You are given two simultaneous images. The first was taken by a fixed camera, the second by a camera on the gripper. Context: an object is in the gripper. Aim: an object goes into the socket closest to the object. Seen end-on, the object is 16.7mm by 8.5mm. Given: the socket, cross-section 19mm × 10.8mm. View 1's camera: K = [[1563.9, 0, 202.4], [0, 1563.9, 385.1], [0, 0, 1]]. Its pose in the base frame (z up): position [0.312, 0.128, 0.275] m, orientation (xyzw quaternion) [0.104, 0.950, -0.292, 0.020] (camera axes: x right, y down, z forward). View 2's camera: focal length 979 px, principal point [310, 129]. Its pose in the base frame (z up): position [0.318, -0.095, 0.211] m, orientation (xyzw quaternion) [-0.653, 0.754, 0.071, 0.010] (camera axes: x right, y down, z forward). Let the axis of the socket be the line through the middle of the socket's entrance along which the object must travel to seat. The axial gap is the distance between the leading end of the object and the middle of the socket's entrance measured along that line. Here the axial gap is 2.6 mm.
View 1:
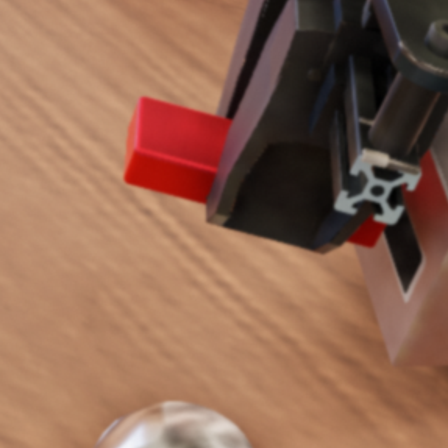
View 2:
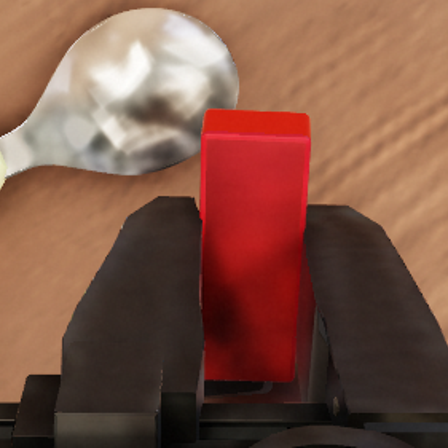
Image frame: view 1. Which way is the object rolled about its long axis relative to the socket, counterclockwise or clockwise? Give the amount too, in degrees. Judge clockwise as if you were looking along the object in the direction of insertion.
4° counterclockwise
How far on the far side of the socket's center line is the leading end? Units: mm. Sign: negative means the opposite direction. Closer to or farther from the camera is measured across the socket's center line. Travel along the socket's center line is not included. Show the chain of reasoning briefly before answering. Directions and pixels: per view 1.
View 1: leading end at [380, 205], socket at [400, 238]
View 2: leading end at [246, 366], socket at [213, 376]
Let g be the gap along the axis, d the offset away from view 1's camera, and s the offset downward in view 1
s ≈ -6.1 mm
In view 1 it looks 3.7 mm out along the axis: 0.92 g + 0.39 d = 3.7
In view 2 it looks 5.9 mm across the axis (right is positive): 0.86 d - 0.52 s = 5.9
Solving: g = 2.7 mm, d = 3.2 mm
Answer: 3.2
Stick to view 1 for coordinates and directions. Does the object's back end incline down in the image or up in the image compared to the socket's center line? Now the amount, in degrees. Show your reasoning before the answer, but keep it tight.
Leading end at [380, 205]
30 mm back along its center line: [229, 164]
If it were straight, that would be at [228, 205]
The difference has a component of 41.5 px up in the image
At about 5.5 px/mm, that's 41.5 / 5.5 = 7.5 mm
Its back end leans asin(7.5 / 30) = 14° that way, so its leading end points down in the image
Answer: 14° up
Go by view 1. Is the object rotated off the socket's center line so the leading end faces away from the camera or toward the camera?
toward
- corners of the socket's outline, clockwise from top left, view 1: [396, 180], [423, 257], [405, 295], [379, 219]
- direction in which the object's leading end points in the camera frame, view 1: [0.95, 0.23, 0.21]
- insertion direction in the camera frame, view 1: [0.96, -0.03, 0.27]
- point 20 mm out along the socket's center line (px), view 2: [189, 281]
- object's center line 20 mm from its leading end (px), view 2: [250, 274]
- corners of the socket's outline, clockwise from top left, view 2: [168, 364], [268, 352], [262, 390], [156, 401]
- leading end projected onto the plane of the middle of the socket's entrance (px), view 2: [249, 378]
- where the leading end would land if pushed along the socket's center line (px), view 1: [394, 205]
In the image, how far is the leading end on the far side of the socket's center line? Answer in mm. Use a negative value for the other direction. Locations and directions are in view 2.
-3.4
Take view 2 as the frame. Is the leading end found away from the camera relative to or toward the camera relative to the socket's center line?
toward
